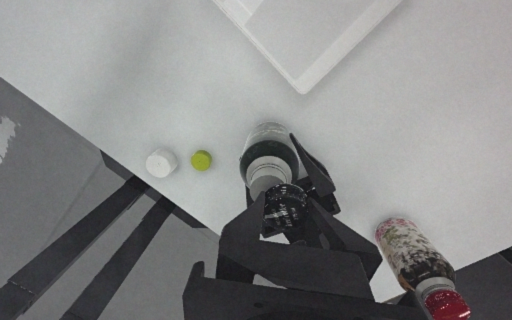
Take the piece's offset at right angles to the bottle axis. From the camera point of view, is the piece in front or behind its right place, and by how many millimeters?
Behind, 4.7 mm
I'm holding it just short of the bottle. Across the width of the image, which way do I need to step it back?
To the left.
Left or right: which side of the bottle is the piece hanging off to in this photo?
right
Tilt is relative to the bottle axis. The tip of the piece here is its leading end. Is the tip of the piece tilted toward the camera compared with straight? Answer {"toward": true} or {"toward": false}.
{"toward": true}
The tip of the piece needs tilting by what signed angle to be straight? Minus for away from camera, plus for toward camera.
-9.6°
